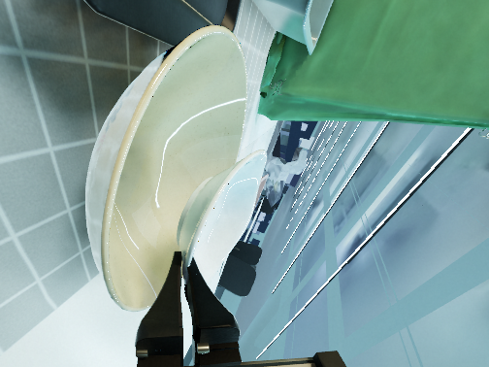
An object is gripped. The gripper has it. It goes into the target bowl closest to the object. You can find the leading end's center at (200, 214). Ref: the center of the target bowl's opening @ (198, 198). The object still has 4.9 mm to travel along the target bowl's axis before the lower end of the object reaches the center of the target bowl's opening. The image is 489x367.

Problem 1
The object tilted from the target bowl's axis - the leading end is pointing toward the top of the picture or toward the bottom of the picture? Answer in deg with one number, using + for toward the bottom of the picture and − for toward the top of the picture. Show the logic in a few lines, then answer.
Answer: Leading end at (200, 214)
30 mm back along its center line: (227, 227)
If it were straight, that would be at (229, 226)
The difference has a component of 2.0 px toward the bottom of the picture
At about 1.1 px/mm, that's 2.0 / 1.1 = 1.8 mm
Its tail end leans asin(1.8 / 30) = 3° that way, so its leading end points toward the top of the picture
=> -3
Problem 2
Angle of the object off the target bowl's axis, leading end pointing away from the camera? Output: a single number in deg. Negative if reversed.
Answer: 7
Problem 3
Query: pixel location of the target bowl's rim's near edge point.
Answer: (125, 159)
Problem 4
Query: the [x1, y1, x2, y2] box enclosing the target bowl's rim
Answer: [110, 35, 246, 308]
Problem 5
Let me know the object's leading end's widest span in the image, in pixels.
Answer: 80 px
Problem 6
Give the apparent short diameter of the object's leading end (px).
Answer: 31 px
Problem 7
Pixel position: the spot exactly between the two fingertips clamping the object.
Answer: (184, 262)
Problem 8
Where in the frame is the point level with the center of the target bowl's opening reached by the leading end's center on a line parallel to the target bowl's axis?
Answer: (196, 212)
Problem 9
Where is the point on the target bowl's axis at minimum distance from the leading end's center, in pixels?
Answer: (203, 199)
